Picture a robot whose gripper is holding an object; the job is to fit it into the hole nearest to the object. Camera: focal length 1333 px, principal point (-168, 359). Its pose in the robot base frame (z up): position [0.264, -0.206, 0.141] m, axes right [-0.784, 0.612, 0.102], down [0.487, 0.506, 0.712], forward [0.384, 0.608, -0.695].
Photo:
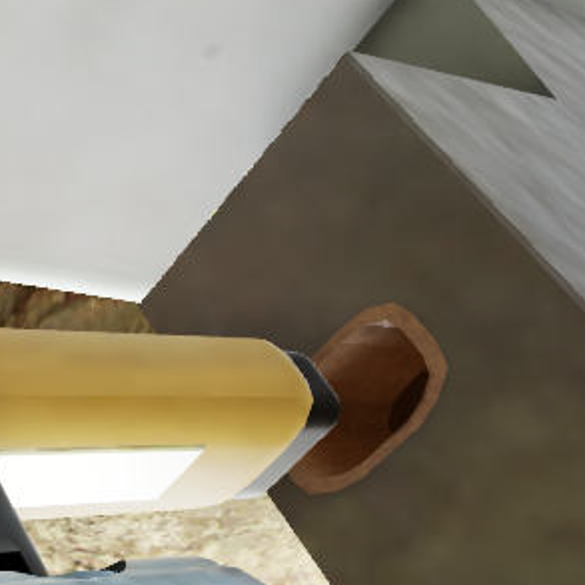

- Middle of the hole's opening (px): (351, 402)
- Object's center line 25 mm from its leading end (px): (52, 428)
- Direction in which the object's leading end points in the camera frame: [0.83, 0.02, 0.55]
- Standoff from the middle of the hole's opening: 15.7 mm
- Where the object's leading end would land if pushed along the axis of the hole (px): (399, 422)
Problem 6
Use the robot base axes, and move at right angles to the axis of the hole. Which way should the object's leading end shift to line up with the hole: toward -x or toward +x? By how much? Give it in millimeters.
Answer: +x, 2.8 mm
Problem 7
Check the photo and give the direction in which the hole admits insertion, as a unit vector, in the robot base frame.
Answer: [-0.42, 0.85, -0.30]
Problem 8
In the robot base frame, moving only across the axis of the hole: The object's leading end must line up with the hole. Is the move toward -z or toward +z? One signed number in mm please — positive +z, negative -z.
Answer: -4.1
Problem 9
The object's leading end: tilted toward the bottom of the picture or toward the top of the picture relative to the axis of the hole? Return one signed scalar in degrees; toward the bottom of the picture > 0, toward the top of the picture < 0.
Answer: 1
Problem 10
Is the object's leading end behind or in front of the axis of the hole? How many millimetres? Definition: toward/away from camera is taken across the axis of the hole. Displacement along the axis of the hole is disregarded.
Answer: In front, 4.6 mm
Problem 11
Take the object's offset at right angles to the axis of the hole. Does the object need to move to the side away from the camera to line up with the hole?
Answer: Yes
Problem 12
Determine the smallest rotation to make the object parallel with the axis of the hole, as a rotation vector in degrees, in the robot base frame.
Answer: [-1, -1, 0]
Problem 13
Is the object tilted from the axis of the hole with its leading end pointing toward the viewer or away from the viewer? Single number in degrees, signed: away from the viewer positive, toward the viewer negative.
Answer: -1
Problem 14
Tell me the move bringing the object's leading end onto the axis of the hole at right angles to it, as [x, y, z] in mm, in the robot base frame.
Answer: [2.8, -0.1, -4.1]
